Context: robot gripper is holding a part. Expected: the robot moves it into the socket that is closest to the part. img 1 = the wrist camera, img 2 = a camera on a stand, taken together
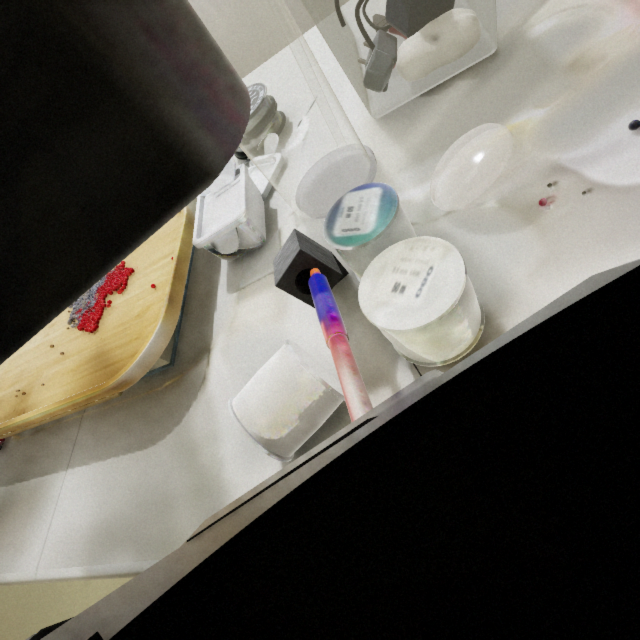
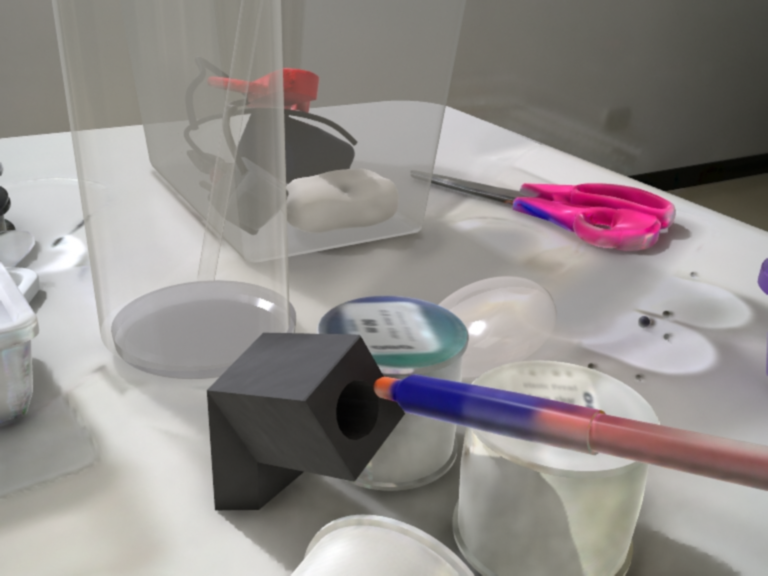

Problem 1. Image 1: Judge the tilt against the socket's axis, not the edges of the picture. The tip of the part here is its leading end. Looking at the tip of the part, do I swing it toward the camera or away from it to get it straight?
Away
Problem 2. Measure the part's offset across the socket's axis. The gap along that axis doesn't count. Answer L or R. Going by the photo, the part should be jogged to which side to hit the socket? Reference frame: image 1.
L
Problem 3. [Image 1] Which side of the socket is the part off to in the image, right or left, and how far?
Right, 5 mm
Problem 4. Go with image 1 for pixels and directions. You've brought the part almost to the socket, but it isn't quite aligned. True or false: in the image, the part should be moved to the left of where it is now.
True
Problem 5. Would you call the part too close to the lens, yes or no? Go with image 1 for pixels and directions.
Yes
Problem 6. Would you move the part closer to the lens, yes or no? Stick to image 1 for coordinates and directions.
No
